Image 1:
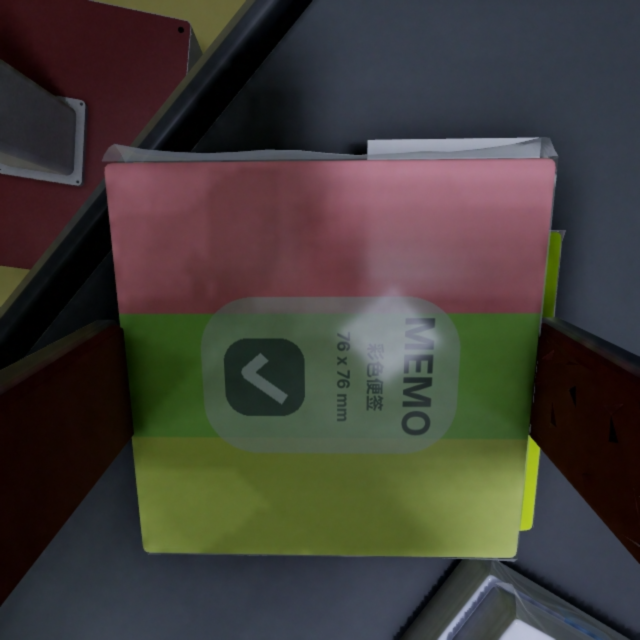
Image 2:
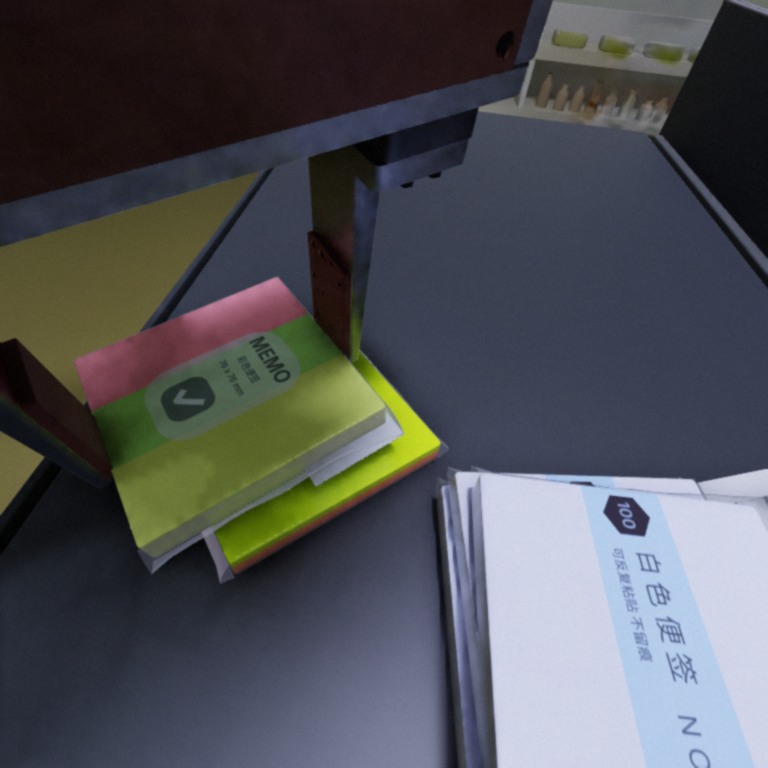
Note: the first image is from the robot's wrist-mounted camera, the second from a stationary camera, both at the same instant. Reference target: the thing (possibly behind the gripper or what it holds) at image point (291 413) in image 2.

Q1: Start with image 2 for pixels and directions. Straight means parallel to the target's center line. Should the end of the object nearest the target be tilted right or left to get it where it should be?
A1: left
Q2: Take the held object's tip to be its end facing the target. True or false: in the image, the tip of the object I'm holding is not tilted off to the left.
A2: True
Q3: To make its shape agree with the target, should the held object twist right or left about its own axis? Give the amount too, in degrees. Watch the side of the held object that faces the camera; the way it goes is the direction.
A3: Left, 0.1°
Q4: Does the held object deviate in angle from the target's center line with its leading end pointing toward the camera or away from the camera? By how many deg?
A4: Away, 2.6°
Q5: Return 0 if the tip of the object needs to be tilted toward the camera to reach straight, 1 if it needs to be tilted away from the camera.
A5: 0
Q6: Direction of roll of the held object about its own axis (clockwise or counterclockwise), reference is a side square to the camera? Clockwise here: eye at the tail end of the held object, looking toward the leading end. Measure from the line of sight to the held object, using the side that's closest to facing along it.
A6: Counterclockwise
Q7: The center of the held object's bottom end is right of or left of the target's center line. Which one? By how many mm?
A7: Left, 18 mm
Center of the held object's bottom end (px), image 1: [330, 365]
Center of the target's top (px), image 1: [394, 396]
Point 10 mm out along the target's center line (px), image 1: [407, 413]
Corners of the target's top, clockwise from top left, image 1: [217, 228], [567, 229], [536, 531], [232, 553]
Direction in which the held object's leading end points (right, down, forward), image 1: [0.03, -0.18, 0.98]
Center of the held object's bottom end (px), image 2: [234, 400]
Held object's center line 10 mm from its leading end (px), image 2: [226, 382]
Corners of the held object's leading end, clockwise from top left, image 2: [84, 369], [280, 286], [404, 435], [160, 584]
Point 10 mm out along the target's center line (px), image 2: [289, 394]
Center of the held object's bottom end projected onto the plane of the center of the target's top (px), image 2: [237, 411]
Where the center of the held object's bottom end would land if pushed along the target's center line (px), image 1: [327, 357]
